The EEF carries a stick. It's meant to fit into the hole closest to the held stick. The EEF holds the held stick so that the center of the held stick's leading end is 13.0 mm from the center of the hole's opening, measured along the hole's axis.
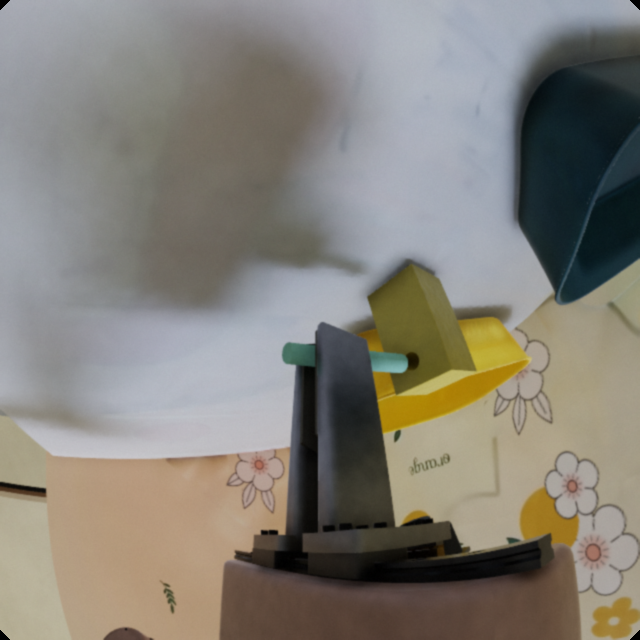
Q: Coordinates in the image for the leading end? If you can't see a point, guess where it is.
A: [401, 363]
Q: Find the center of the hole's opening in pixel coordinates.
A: [411, 361]
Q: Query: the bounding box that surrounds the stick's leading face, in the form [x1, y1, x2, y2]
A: [394, 354, 408, 373]
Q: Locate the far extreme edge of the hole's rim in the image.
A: [403, 360]
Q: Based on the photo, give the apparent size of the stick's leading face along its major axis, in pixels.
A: 19
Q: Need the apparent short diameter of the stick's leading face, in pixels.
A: 14
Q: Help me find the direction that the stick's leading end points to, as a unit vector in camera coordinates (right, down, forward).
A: [0.82, 0.15, 0.56]
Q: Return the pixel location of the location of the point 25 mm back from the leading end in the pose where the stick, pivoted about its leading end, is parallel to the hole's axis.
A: [372, 360]
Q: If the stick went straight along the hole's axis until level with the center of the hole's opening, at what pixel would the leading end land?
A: [413, 364]
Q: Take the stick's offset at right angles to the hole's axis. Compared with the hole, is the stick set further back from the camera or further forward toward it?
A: Further forward
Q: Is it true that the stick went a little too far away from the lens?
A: No
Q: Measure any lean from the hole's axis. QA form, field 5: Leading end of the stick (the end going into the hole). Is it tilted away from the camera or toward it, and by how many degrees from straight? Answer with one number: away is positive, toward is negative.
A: -4°
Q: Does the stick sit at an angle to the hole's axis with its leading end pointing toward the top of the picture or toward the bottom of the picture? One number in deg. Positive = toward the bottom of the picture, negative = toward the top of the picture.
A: -1
